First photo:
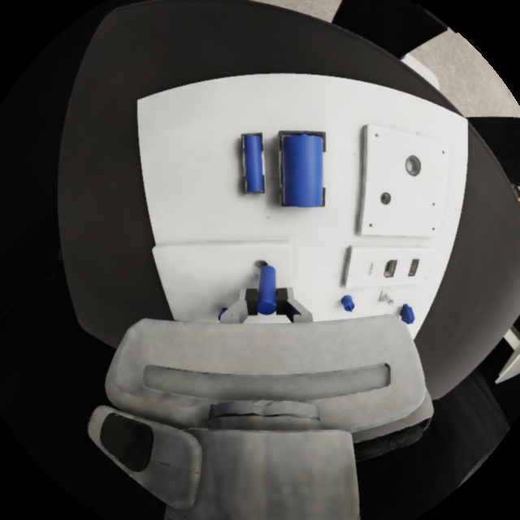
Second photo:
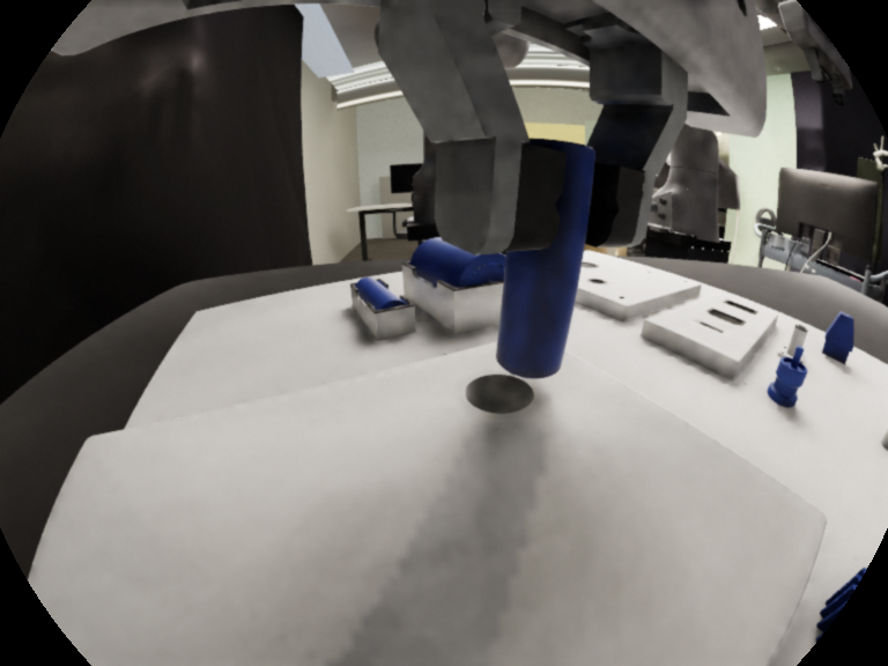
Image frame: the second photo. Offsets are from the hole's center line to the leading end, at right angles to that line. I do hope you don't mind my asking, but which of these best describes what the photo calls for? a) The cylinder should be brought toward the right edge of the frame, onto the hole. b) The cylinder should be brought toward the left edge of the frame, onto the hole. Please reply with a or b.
b
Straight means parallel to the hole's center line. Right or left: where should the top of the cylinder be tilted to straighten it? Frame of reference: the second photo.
left
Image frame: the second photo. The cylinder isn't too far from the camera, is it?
Yes, it is.
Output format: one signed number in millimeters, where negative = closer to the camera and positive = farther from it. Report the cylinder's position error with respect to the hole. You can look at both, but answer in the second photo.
4.1
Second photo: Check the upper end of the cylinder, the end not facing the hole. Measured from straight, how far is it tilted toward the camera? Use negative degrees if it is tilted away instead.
4.6°
